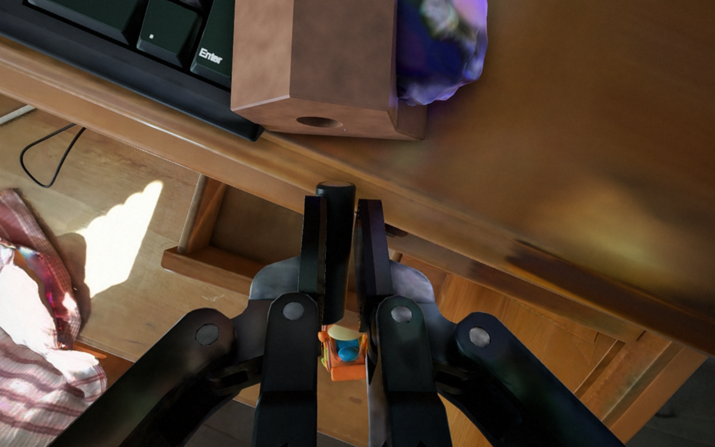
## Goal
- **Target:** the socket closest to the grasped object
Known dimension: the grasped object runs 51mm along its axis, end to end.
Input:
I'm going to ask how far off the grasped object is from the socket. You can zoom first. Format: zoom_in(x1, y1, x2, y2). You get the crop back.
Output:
zoom_in(170, 80, 510, 420)
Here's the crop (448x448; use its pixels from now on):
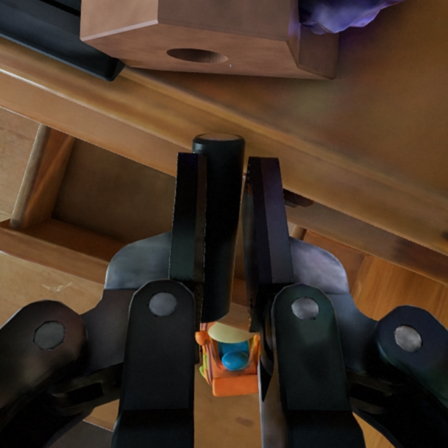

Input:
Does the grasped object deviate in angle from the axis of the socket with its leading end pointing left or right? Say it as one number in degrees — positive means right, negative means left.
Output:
0

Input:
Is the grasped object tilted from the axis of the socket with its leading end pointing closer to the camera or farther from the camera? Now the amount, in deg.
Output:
Closer, 14°

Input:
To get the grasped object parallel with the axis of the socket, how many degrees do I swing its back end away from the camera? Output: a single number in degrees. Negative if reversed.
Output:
-14

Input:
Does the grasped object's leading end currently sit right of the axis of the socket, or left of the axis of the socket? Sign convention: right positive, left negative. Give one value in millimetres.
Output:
7

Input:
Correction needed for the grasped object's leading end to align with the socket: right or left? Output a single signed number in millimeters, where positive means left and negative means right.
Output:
7
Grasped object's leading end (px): (219, 136)
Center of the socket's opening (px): (197, 56)
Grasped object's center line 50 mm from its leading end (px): (211, 314)
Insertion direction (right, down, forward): [0.05, -1.00, -0.02]
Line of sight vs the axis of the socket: 77°
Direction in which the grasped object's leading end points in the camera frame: [0.06, -0.96, -0.26]
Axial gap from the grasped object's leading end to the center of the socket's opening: 19 mm
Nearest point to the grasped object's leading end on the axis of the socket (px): (193, 133)
